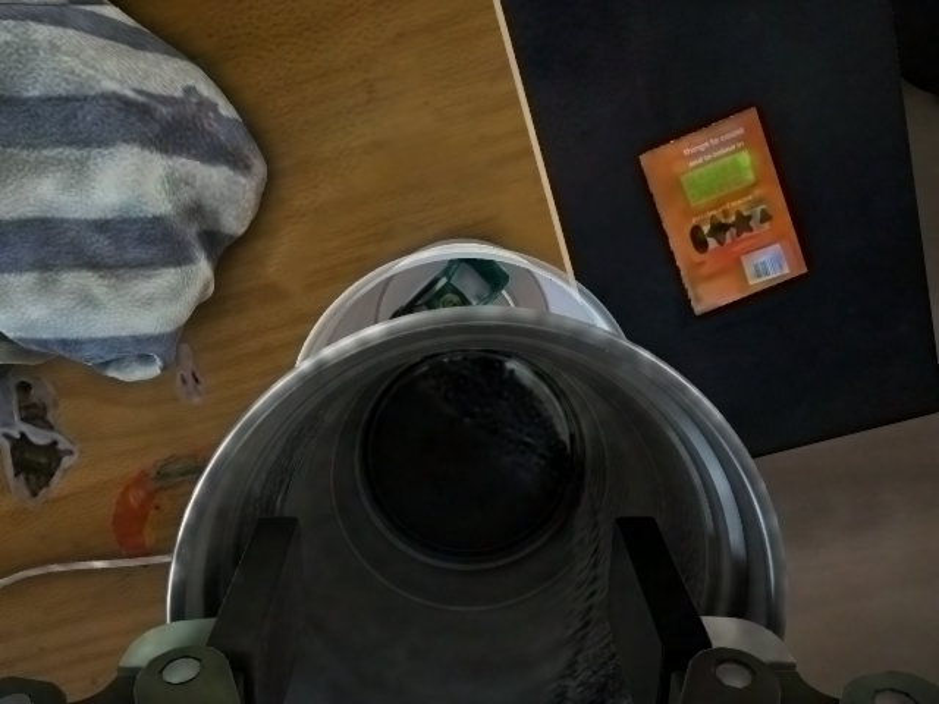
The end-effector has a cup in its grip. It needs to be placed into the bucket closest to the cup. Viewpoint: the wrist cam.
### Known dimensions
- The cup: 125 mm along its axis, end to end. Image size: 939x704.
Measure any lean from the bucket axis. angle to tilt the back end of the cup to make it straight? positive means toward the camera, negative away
-10°

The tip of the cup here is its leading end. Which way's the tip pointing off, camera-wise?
Away from the camera.

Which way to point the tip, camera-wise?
Toward the camera.

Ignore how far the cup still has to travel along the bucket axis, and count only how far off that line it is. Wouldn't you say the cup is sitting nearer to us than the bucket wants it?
No
